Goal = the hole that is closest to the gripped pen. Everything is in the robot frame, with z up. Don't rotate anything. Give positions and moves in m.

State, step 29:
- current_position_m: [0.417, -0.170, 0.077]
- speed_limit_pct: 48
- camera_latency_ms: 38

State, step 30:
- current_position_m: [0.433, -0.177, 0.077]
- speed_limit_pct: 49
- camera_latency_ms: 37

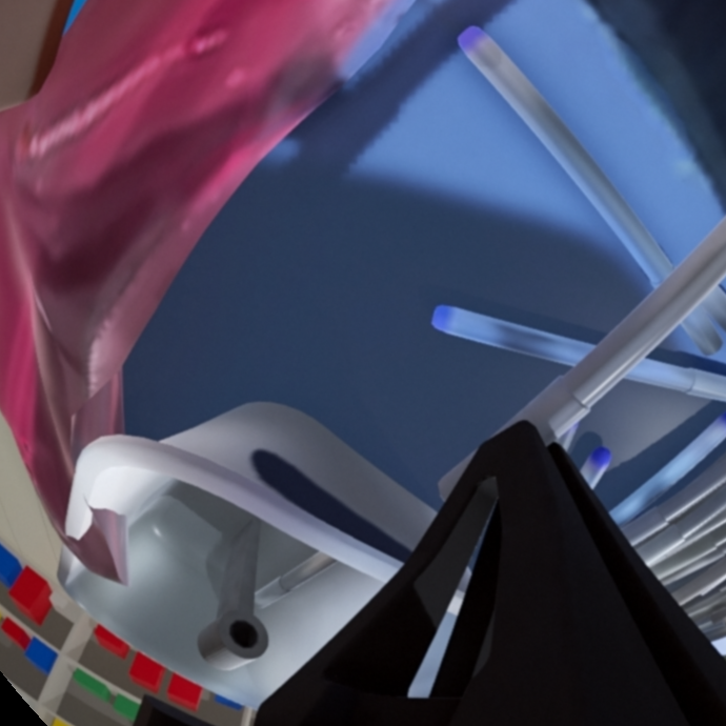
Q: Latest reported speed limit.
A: 49%
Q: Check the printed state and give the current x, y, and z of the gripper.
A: [0.433, -0.177, 0.077]
